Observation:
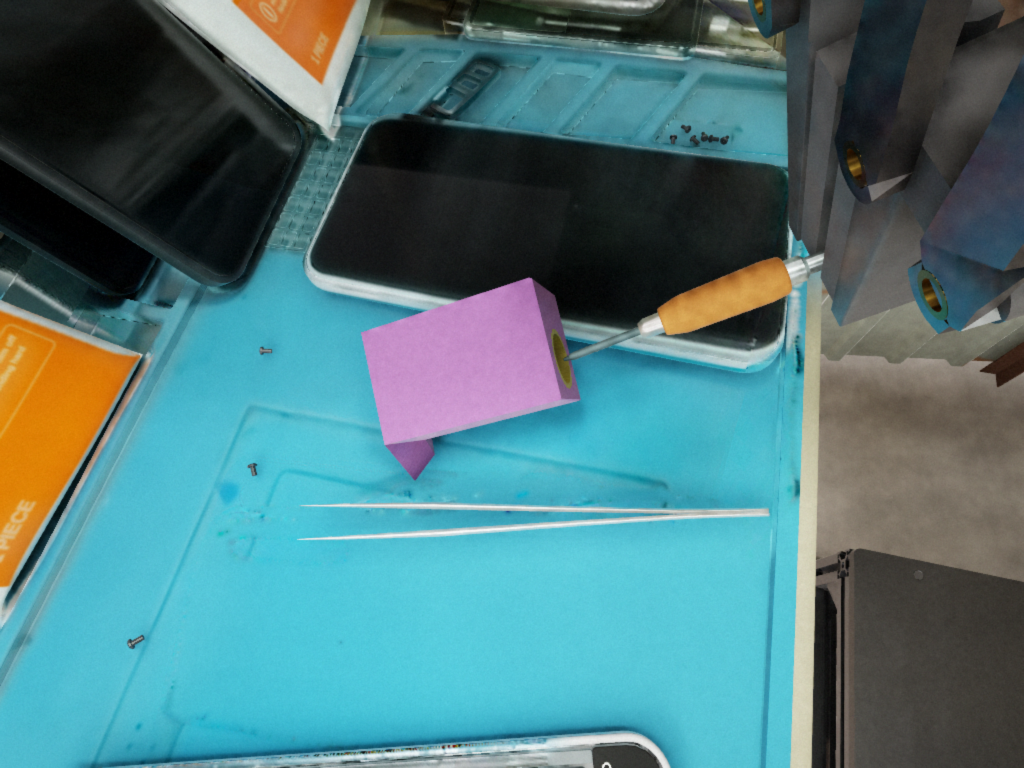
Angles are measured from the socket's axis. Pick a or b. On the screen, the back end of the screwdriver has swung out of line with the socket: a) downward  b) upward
b
